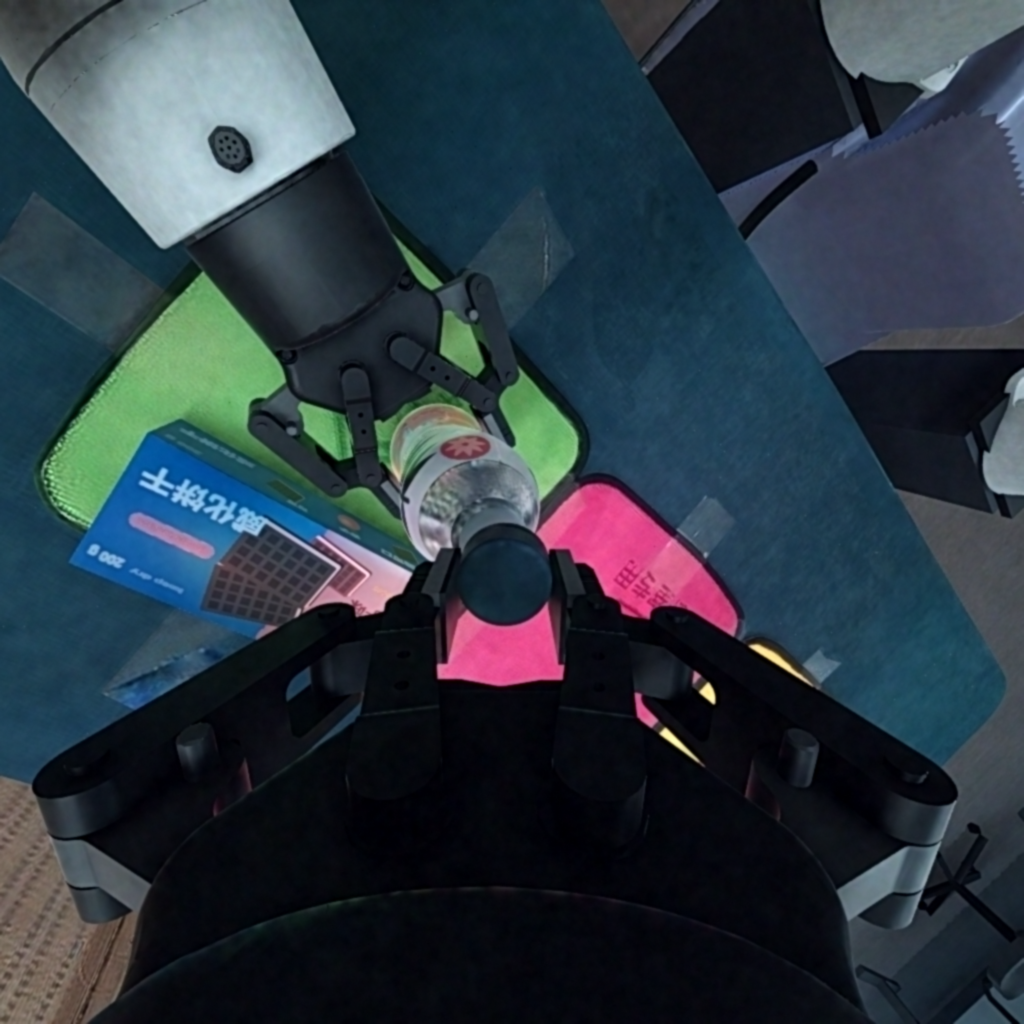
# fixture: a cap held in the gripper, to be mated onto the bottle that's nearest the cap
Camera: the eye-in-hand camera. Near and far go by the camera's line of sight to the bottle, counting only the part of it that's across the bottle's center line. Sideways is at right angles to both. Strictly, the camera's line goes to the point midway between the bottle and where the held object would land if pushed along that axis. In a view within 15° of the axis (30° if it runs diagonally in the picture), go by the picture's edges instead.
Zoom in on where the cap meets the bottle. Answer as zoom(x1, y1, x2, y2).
zoom(460, 470, 590, 600)
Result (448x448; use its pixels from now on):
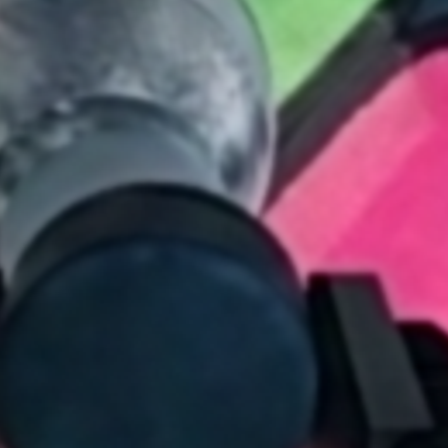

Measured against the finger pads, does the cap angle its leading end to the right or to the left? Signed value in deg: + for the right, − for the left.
0

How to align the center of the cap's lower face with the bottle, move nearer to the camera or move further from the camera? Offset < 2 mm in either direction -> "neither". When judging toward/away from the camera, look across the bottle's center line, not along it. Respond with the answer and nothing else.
neither

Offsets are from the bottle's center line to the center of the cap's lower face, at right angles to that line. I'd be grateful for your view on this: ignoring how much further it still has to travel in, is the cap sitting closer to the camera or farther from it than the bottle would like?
farther

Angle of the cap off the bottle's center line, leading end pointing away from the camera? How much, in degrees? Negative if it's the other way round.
+11

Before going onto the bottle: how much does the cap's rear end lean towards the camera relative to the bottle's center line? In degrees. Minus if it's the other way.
+11

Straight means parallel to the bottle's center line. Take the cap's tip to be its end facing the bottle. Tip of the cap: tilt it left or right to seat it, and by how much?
Left by 12°

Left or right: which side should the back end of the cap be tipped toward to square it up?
Right
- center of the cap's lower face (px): (155, 326)
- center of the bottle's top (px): (145, 294)
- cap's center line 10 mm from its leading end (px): (154, 365)
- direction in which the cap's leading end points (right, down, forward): [0.00, -0.26, 0.97]
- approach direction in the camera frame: [-0.27, -0.31, 0.91]
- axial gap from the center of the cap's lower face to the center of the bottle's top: 4.9 mm
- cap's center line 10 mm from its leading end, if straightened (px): (181, 369)
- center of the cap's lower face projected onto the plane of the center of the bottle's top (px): (143, 307)
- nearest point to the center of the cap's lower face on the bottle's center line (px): (157, 312)
